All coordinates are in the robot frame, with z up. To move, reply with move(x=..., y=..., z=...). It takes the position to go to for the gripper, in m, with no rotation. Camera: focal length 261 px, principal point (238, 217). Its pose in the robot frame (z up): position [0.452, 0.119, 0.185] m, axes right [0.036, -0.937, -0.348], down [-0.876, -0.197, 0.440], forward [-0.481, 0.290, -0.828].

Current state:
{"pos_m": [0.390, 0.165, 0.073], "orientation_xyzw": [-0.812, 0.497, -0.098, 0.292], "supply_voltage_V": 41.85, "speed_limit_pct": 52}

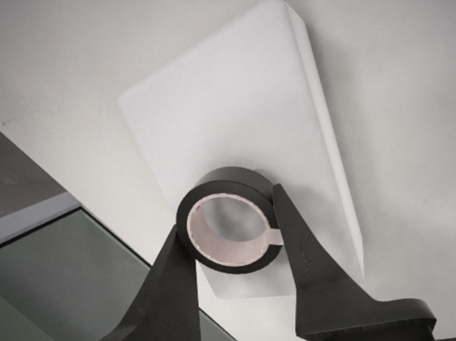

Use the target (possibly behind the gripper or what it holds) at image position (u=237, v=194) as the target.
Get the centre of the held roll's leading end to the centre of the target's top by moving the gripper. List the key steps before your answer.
Now at [0.390, 0.165, 0.073]
Move by [0.006, 0.003, -0.010]
x: 0.390 + 0.006 = 0.396
y: 0.165 + 0.003 = 0.168
z: 0.073 - 0.010 = 0.063
Answer: move(x=0.396, y=0.168, z=0.063)
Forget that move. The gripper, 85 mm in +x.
move(x=0.475, y=0.165, z=0.073)
